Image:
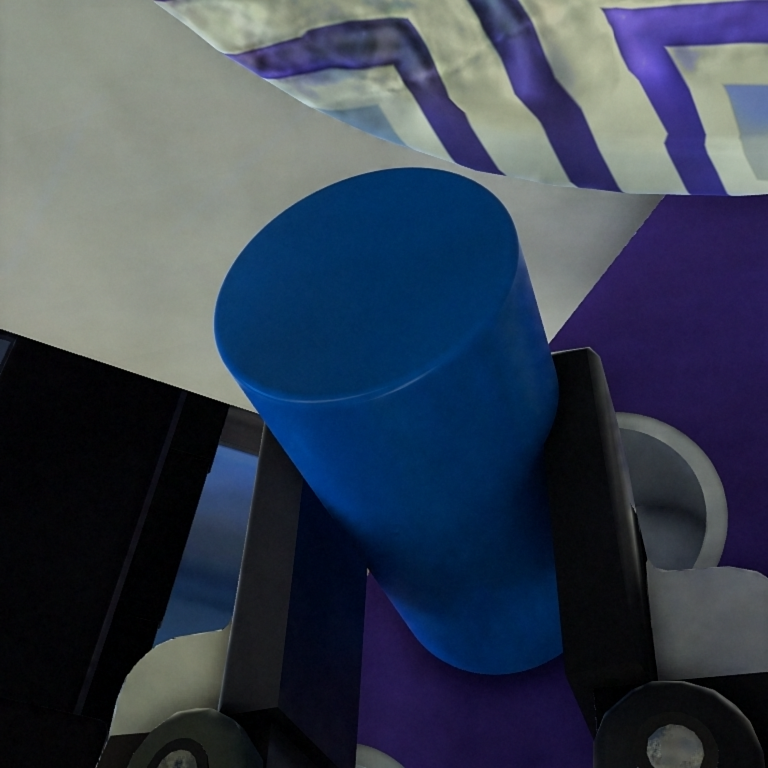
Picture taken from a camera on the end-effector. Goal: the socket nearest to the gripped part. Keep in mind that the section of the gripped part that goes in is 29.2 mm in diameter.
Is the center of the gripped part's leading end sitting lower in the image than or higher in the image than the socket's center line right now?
Lower

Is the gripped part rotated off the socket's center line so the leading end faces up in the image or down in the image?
Down

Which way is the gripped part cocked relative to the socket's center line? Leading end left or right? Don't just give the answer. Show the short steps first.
Leading end at [500, 573]
50 mm back along its center line: [390, 343]
If it were straight, that would be at [315, 387]
The difference has a component of 74.5 px right
At about 9.29 px/mm, that's 74.5 / 9.29 = 8.0 mm
Its back end leans asin(8.0 / 50) = 9° that way, so its leading end points left
=> Left

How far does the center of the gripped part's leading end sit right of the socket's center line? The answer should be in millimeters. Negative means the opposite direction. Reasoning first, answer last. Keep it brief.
Leading end at [500, 573], socket at [595, 520]
Gap along the axis ≈ 3.7 mm
Pushed straight in, it lands at [510, 583]
Its miss has a component of 92.6 px left
Scale that way ≈ 6.96 px/mm
Offset = 92.6 / 6.96 = 13.3 mm
=> -13.3
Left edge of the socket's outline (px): [495, 542]
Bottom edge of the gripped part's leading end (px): [507, 676]
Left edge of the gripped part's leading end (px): [400, 585]
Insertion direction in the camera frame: [0.46, 0.52, 0.72]
